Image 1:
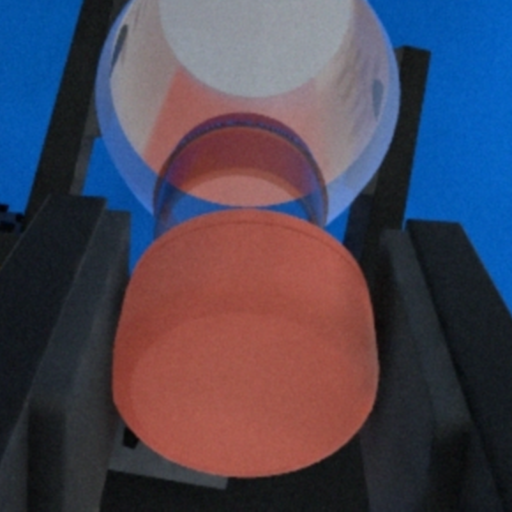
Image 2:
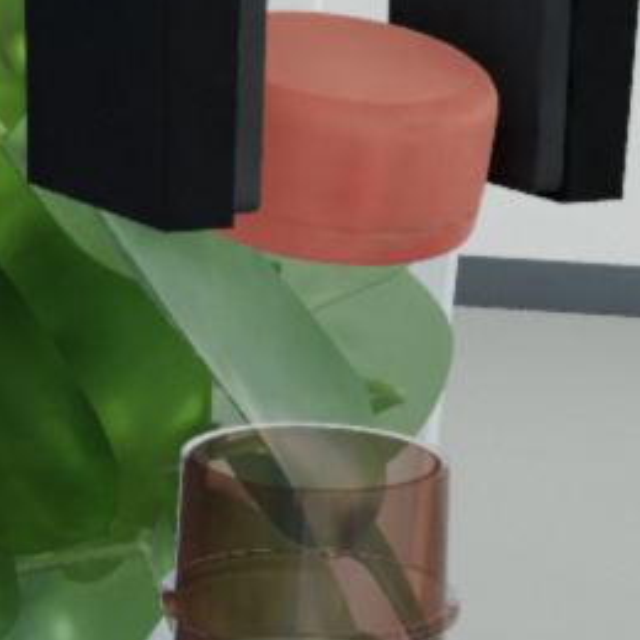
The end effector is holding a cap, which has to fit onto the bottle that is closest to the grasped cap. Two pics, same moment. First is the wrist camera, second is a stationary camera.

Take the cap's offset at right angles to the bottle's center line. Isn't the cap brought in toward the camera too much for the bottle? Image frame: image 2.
No
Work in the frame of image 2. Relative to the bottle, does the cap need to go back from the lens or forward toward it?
Forward toward the lens, 4.7 mm.
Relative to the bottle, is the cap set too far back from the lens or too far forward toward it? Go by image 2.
Too far back from the lens, 4.7 mm.
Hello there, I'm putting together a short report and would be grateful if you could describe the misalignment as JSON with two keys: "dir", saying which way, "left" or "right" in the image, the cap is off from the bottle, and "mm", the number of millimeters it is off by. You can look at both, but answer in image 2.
{"dir": "left", "mm": 0.9}
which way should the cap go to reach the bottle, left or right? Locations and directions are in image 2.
right
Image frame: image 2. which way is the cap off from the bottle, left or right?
left
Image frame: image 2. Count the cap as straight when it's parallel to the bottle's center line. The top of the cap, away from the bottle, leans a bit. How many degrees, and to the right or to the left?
6° to the right
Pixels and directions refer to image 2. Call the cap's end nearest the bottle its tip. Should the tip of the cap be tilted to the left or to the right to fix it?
The tip should be tilted to the right.
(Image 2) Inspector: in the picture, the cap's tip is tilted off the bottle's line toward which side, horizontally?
Left
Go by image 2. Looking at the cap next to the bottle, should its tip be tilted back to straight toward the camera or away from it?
Its tip should be tilted back toward the camera.
